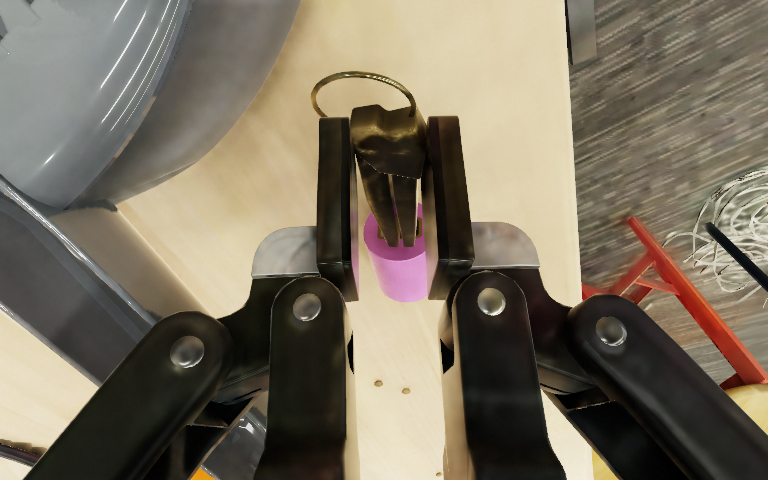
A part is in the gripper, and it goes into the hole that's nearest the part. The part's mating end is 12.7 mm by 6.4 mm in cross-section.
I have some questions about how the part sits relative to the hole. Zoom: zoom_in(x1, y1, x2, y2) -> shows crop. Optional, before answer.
zoom_in(340, 130, 530, 320)
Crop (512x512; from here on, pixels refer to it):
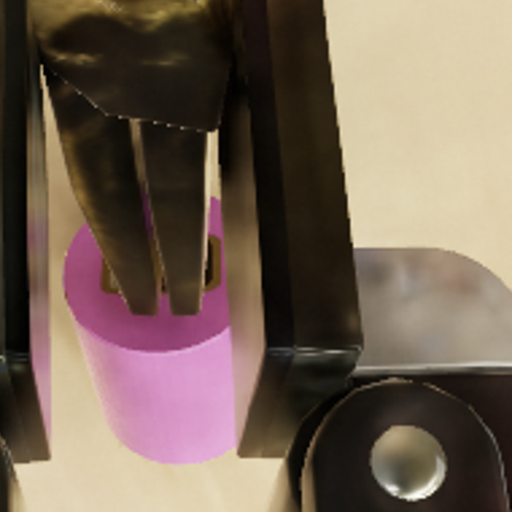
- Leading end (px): [164, 298]
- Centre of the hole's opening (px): [161, 265]
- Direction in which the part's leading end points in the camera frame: [0.11, 0.42, 0.90]
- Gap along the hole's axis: 3.0 mm
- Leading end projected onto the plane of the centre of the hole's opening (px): [166, 310]
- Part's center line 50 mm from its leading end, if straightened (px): [118, 27]

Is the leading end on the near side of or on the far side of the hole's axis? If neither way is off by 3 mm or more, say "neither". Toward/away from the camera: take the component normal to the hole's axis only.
Near side

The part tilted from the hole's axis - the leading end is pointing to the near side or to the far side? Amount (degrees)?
Far side, 7°

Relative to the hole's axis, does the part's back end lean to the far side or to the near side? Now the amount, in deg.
Near side, 7°

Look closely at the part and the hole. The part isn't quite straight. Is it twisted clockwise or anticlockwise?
clockwise

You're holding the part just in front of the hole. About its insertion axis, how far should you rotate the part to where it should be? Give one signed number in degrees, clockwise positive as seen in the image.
-7°

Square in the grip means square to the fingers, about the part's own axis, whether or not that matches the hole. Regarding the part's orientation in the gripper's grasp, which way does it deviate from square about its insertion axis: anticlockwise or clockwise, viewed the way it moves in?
Clockwise
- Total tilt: 7°
